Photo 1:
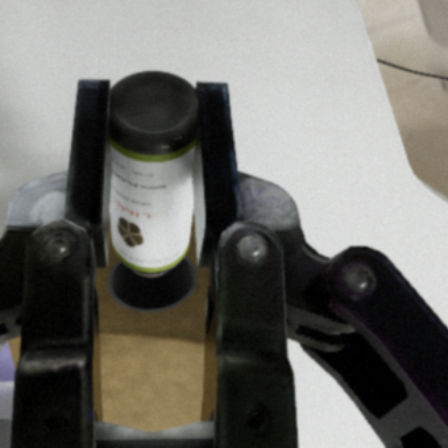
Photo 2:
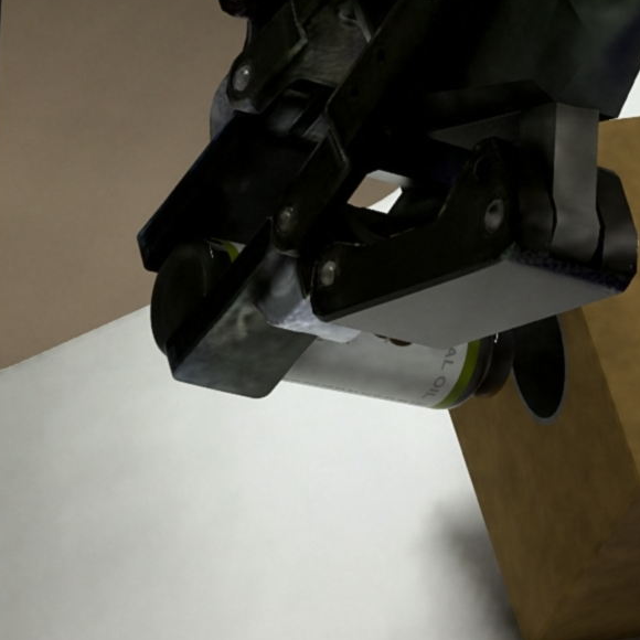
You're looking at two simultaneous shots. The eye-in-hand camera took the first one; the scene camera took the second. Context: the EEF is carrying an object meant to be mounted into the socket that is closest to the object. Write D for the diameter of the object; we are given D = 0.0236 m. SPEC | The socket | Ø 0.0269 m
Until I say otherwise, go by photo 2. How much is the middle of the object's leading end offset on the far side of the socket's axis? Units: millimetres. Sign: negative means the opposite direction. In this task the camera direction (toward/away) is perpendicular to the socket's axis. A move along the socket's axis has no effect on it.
1
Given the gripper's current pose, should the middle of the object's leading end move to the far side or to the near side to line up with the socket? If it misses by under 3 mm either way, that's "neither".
neither
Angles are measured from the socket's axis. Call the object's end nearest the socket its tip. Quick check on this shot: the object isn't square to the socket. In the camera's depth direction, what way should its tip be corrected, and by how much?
Toward the camera, 13°
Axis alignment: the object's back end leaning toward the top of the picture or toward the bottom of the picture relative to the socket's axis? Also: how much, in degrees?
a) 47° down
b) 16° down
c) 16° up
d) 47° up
c
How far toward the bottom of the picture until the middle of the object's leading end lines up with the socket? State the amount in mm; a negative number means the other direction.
0
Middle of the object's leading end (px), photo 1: (150, 254)
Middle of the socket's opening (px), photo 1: (152, 278)
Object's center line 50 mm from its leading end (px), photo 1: (152, 156)
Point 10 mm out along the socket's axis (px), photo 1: (150, 254)
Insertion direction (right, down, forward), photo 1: [0.07, 0.87, 0.49]
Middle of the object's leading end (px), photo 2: (490, 357)
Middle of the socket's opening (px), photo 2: (536, 349)
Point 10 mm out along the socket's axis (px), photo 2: (488, 356)
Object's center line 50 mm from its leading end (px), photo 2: (271, 314)
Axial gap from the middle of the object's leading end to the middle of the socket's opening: 9 mm
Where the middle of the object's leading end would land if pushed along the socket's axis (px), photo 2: (535, 351)
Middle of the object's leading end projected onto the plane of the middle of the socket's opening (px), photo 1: (152, 276)
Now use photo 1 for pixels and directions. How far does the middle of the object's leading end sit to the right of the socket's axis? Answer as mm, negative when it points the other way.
0
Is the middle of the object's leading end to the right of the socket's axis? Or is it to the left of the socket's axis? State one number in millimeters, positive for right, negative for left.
0
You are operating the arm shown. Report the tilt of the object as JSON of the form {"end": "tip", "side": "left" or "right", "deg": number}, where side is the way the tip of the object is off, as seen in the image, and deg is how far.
{"end": "tip", "side": "left", "deg": 4}
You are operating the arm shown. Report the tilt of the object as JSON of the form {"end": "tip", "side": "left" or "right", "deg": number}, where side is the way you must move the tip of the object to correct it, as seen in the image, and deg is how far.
{"end": "tip", "side": "right", "deg": 4}
